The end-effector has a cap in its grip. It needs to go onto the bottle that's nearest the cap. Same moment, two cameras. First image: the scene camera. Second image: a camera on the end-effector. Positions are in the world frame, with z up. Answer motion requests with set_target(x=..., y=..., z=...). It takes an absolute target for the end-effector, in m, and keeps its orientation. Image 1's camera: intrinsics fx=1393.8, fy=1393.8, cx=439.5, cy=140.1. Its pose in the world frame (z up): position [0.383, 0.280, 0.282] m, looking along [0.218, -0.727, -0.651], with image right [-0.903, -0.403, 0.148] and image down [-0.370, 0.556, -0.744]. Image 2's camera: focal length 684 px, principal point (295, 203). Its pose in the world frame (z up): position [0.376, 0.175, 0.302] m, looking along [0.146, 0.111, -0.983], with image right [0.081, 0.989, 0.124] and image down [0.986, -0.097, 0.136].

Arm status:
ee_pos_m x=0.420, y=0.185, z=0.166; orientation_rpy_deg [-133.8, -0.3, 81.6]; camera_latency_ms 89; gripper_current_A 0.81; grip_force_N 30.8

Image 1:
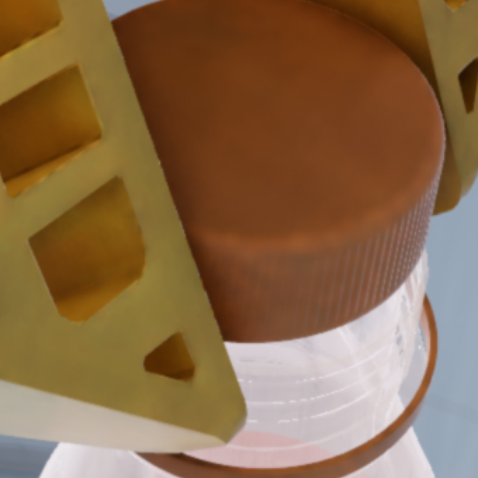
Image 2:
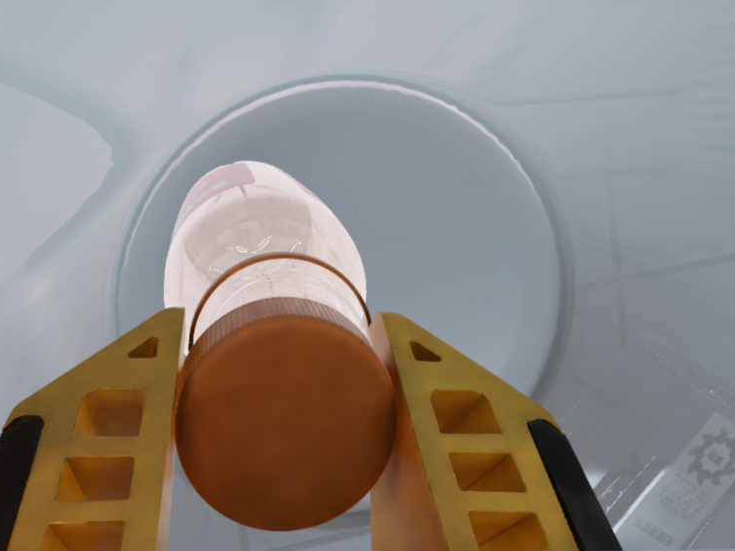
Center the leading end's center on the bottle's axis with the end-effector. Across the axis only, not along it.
set_target(x=0.415, y=0.187, z=0.166)

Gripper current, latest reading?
0.81 A
